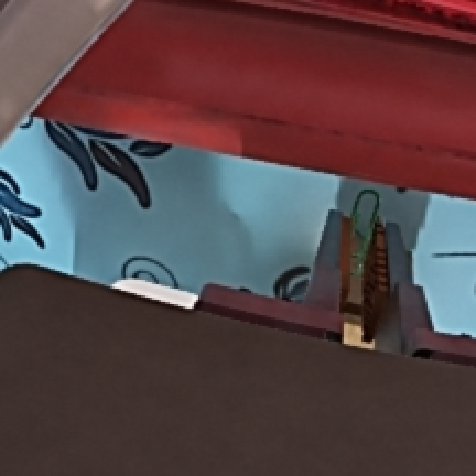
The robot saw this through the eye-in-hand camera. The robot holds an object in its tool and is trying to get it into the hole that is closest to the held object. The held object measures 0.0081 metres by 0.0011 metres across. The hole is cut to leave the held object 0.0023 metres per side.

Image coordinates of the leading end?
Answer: [345, 276]
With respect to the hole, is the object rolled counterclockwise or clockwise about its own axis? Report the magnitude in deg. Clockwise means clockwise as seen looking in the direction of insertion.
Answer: Unclear from this view: somewhere between 7 degrees clockwise and 26 degrees counterclockwise. I'd look again from closer, or from another side.
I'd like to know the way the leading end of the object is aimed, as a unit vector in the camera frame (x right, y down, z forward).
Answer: [-0.27, 0.90, 0.34]
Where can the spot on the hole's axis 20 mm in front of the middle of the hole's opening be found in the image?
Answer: [371, 261]
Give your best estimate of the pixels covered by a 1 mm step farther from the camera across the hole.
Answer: 1.9
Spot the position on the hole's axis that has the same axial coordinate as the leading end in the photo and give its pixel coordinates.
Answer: [368, 268]
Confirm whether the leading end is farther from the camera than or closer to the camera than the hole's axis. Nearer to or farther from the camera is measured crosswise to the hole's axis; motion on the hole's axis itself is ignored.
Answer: Closer
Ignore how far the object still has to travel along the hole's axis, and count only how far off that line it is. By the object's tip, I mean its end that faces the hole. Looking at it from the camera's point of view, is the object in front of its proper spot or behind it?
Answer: front
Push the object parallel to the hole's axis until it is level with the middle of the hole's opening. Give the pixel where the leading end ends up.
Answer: [331, 316]
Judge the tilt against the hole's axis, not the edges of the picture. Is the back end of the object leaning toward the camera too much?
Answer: No
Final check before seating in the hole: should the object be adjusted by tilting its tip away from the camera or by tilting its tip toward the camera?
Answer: It should be adjusted by tilting its tip 6° away from the camera.
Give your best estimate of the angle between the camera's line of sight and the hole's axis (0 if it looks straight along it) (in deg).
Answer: 51 degrees
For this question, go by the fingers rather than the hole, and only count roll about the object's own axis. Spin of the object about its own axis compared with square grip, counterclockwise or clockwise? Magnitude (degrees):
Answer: Hard to tell from this view: somewhere between 26 degrees clockwise and 7 degrees counterclockwise. I'd look again from closer, or from another side.
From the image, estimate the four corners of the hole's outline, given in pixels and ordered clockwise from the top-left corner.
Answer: [335, 298], [372, 307], [371, 319], [333, 309]
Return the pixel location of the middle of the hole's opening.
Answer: [353, 308]
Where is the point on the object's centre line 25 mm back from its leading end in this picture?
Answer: [369, 203]
